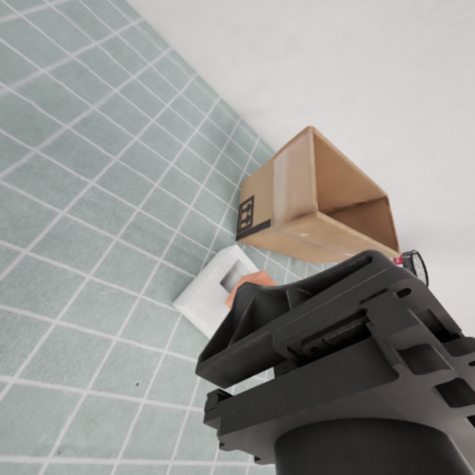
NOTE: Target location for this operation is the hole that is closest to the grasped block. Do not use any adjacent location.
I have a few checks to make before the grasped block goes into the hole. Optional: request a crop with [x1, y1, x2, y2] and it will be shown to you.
[140, 240, 300, 400]
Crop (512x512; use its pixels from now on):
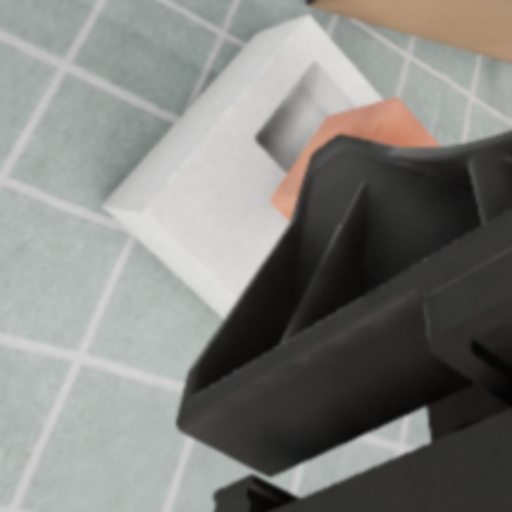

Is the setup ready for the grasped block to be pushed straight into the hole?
No. Swing the grasped block's tail end 4° down in the image, pivoting on its leading end. Move the grasped block 18.9 mm up in the image and 3.6 mm farther from the camera. Then push it straight in.
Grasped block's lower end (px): (336, 194)
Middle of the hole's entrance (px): (320, 134)
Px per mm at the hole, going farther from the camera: 2.4
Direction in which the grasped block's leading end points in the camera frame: [-0.57, 0.31, 0.76]
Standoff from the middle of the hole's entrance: 13.5 mm
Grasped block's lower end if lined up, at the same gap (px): (343, 132)
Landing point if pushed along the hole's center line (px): (312, 192)
